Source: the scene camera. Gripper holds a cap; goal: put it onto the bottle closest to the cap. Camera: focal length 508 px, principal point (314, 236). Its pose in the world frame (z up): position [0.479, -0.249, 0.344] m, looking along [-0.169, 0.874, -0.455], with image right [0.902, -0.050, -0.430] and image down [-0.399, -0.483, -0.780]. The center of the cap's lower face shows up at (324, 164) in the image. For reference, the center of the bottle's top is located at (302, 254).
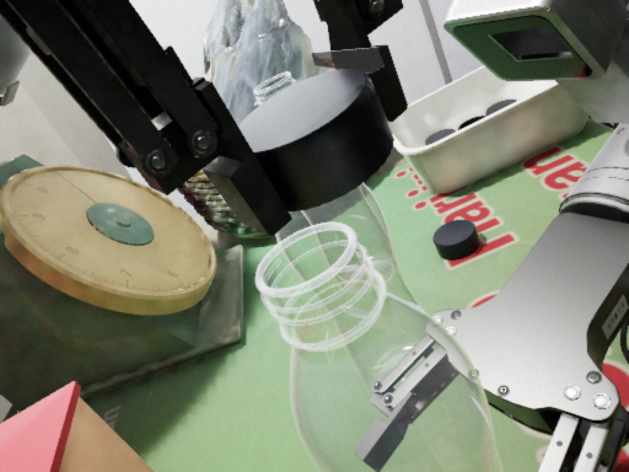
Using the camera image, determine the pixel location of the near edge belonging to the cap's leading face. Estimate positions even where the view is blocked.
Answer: (345, 194)
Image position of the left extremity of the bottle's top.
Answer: (253, 281)
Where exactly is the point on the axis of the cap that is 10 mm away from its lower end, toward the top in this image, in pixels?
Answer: (309, 133)
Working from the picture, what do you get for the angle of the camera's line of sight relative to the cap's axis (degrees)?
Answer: 64.1
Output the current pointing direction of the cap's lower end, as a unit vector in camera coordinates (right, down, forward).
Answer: [0.42, 0.73, 0.54]
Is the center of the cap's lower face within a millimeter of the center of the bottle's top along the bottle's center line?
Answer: No
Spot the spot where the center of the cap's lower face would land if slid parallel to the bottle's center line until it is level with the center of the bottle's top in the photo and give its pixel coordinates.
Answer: (356, 227)
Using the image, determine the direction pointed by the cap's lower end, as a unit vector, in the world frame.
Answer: [0.00, 0.09, -1.00]
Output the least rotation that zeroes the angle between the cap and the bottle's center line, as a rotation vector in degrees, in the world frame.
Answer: [-5, 0, 0]
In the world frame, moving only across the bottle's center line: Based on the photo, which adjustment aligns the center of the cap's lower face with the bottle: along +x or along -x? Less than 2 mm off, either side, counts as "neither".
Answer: -x
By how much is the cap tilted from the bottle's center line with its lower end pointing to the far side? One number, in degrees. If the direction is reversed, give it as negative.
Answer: 5.4
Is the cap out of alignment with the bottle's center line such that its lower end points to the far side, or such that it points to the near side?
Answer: Far side
